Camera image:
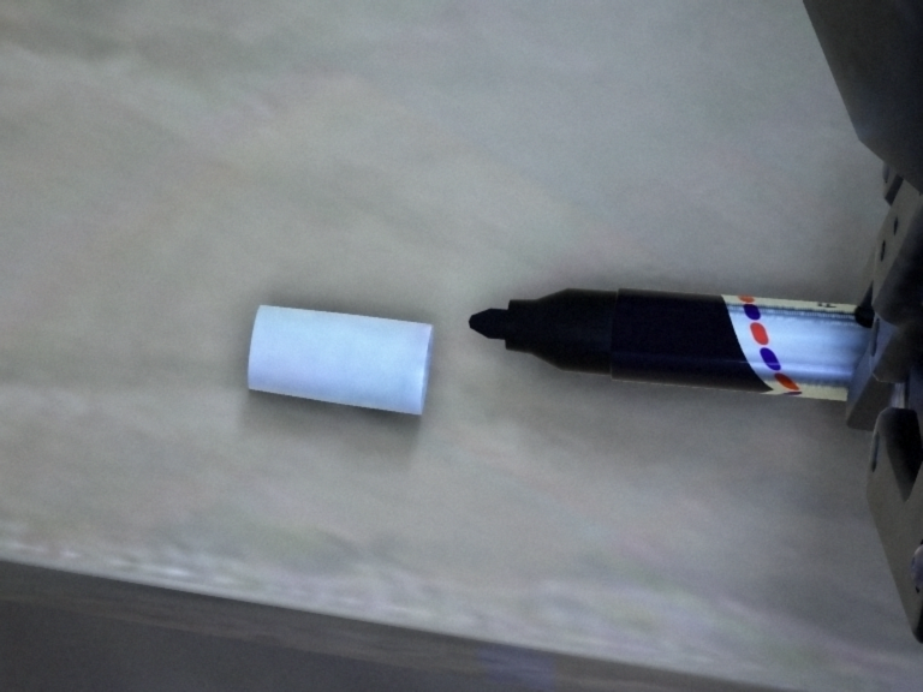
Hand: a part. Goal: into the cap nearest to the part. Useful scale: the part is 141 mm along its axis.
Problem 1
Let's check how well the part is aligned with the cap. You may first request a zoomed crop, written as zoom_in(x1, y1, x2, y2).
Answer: zoom_in(350, 200, 680, 530)
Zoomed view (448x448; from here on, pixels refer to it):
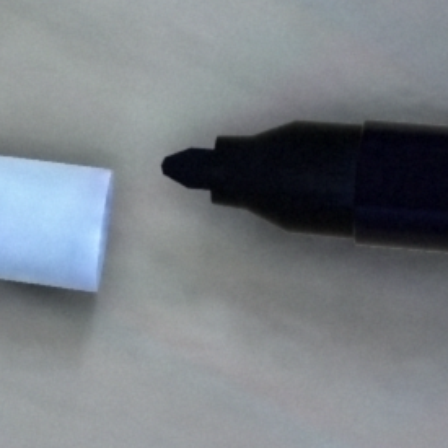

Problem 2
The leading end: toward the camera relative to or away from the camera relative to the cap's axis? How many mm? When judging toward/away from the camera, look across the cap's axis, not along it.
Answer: Unclear from this view: probably between 11.0 mm toward and 3.0 mm away. I'd look again from closer, or from another side.

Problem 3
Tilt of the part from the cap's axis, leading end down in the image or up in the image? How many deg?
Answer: down, 3°

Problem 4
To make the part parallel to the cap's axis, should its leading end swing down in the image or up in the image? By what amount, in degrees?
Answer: up, 3°

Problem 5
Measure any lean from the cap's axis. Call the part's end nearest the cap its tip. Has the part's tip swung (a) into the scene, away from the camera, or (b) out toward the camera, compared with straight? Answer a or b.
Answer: a

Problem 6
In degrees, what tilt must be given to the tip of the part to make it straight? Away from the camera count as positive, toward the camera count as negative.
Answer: -5°

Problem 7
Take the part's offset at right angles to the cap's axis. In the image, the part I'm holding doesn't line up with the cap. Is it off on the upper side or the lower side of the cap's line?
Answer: upper

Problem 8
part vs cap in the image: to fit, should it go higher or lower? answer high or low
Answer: low
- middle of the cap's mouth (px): (104, 231)
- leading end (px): (160, 165)
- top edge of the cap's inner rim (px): (112, 171)
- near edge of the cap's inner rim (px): (101, 231)
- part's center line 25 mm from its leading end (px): (375, 183)
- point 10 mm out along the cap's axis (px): (189, 242)
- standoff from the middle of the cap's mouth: 5.5 mm
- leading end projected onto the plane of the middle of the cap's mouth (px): (113, 159)
